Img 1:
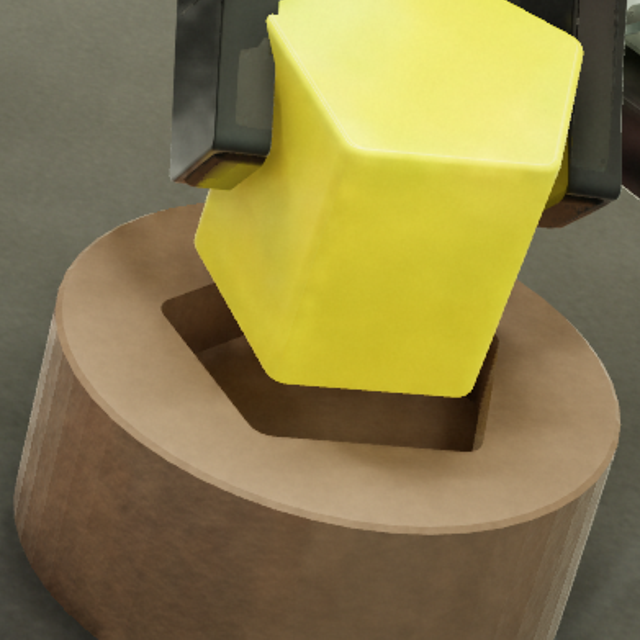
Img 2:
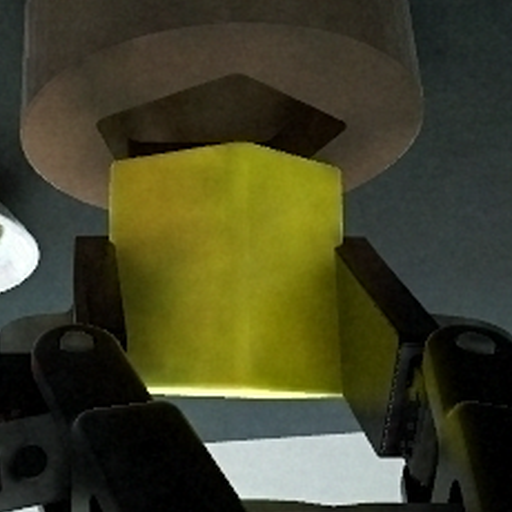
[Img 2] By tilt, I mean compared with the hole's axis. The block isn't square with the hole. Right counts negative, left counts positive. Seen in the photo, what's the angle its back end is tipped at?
3°
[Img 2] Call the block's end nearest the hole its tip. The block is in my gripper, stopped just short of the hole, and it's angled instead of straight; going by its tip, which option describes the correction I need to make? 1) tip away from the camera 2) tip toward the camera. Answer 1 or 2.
1
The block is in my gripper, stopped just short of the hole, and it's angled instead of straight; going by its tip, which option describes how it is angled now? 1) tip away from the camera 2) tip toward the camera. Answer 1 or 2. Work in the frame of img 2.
2
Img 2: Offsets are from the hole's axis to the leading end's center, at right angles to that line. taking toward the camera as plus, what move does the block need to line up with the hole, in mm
-2.4 mm
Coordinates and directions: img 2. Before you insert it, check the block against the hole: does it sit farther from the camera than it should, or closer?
Closer
